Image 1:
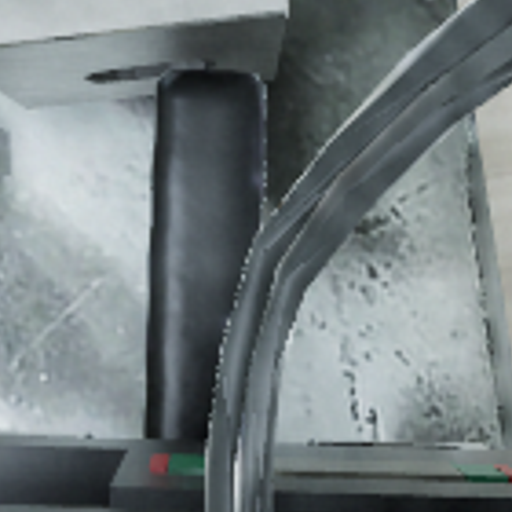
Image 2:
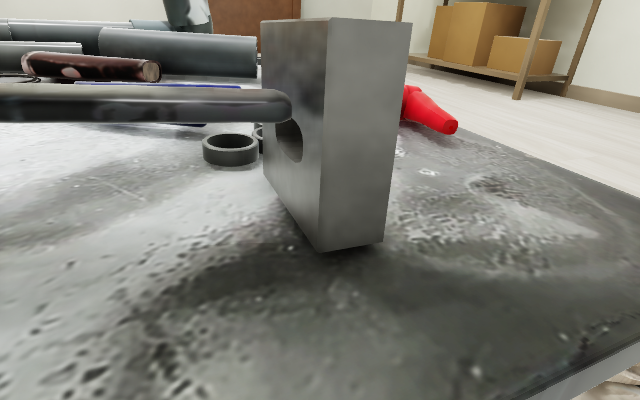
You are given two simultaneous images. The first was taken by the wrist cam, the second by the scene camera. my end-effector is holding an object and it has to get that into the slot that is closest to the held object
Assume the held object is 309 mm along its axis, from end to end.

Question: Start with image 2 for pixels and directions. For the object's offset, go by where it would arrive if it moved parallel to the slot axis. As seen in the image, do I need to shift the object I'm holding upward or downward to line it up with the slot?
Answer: downward
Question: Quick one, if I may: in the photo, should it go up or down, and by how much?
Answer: Down, 7.6 mm
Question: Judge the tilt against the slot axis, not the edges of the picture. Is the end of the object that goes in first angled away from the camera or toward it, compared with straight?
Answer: toward
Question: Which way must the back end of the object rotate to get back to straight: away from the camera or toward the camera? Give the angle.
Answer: Toward the camera, 9°
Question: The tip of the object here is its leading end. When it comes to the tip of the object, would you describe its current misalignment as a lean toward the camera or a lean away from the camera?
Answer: Toward
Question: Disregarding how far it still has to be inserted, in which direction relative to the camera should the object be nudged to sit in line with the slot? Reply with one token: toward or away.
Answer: away
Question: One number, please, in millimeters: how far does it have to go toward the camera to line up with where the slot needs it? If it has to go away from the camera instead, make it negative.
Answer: -14.1 mm
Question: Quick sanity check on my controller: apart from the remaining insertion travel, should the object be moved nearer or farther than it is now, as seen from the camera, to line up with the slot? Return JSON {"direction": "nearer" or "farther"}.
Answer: {"direction": "farther"}
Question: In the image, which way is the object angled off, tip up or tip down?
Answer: Tip down
